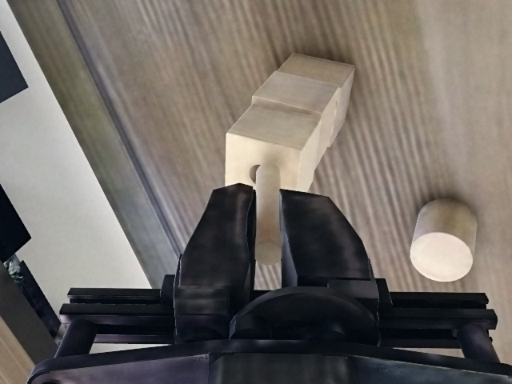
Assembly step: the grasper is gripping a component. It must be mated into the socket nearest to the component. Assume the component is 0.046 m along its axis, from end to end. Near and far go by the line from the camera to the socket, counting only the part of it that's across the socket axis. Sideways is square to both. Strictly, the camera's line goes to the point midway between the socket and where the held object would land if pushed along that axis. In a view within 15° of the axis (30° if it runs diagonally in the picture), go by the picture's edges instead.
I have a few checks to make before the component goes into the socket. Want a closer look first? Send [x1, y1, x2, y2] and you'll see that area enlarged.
[190, 100, 300, 210]
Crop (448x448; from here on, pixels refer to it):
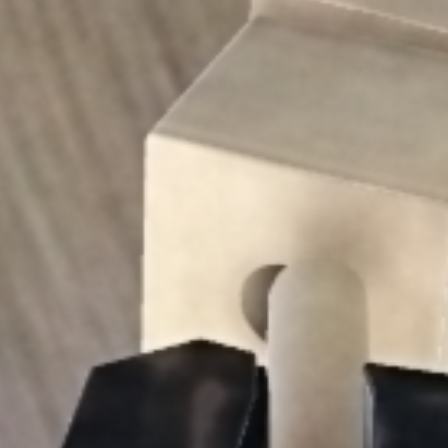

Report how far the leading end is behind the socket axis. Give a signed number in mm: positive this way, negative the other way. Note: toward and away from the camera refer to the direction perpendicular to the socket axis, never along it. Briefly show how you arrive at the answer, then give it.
Leading end at (318, 297), socket at (288, 310)
Gap along the axis ≈ 5.6 mm
Pushed straight in, it lands at (339, 265)
Its miss has a component of 65.7 px toward the viewer
Scale that way ≈ 8.84 px/mm
Offset = 65.7 / 8.84 = 7.4 mm
Answer: -7.4

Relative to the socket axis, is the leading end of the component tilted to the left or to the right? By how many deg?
Left, 16 deg

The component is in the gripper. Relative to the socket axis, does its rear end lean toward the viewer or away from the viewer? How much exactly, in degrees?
Toward, 12 deg
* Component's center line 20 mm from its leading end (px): (317, 423)
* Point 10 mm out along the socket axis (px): (248, 368)
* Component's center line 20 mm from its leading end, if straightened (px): (233, 422)
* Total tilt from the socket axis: 20 deg
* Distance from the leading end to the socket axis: 7.6 mm
